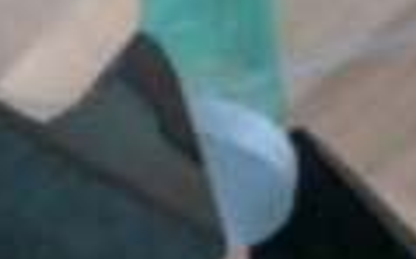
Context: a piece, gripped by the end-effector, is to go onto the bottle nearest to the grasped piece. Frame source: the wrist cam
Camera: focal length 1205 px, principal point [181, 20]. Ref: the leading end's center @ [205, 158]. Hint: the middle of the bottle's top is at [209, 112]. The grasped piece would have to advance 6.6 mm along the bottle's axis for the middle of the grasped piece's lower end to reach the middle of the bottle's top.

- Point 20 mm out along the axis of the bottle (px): [209, 223]
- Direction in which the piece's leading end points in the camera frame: [0.15, -0.68, 0.72]
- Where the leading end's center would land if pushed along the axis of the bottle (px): [205, 123]
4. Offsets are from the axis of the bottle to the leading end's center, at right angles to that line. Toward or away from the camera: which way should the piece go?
Toward the camera
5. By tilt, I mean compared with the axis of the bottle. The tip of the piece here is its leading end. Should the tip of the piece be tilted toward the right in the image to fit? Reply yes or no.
no
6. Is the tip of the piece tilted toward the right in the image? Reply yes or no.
yes
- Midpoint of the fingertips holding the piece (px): [215, 96]
